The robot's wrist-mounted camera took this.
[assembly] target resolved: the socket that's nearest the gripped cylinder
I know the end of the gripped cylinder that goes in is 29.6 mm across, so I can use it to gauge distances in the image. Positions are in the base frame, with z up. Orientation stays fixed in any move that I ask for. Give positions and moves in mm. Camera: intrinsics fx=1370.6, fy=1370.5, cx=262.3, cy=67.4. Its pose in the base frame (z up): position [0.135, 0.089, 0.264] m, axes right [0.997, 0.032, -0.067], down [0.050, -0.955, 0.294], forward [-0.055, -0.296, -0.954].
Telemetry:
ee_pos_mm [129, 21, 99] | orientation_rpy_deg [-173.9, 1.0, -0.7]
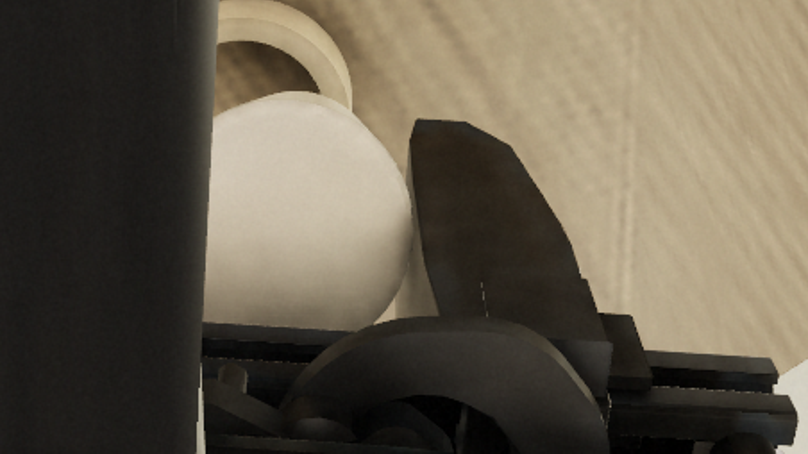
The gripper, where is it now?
[129, 21, 99]
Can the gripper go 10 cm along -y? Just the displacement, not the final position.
[0, -100, 0]
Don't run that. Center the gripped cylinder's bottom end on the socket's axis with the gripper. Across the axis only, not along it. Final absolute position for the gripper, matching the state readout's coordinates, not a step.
[118, 23, 99]
